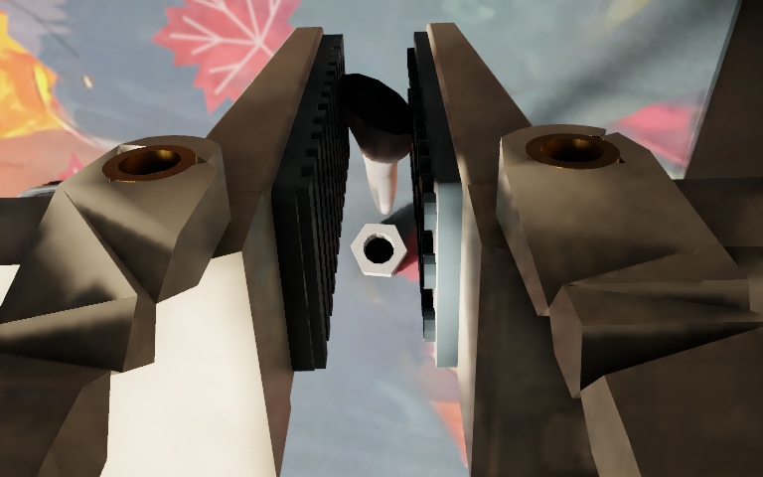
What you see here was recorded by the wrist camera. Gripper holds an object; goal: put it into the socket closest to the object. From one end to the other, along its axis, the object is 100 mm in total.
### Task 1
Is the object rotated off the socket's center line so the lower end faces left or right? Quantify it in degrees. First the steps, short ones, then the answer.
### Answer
Lower end at [385, 207]
50 mm back along its center line: [382, 174]
If it were straight, that would be at [384, 173]
The difference has a component of 2.0 px left
At about 5.01 px/mm, that's 2.0 / 5.01 = 0.4 mm
Its back end leans asin(0.4 / 50) = 0° that way
=> 0°
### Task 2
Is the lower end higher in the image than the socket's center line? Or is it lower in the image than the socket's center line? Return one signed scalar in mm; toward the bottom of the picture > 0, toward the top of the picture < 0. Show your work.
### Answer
Lower end at [385, 207], socket at [378, 248]
Gap along the axis ≈ 18.2 mm
Pushed straight in, it lands at [385, 216]
Its miss has a component of 32.4 px toward the top of the picture
Scale that way ≈ 3.34 px/mm
Offset = 32.4 / 3.34 = 9.7 mm
=> -9.7
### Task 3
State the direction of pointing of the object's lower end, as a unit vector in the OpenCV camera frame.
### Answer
[0.02, 0.09, 1.00]
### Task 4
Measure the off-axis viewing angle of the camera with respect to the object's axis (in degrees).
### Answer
8
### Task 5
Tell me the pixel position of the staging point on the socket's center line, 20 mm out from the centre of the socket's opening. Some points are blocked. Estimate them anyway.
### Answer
[377, 242]
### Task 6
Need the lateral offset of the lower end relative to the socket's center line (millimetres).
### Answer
9.9
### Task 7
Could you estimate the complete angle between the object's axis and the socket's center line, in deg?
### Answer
1
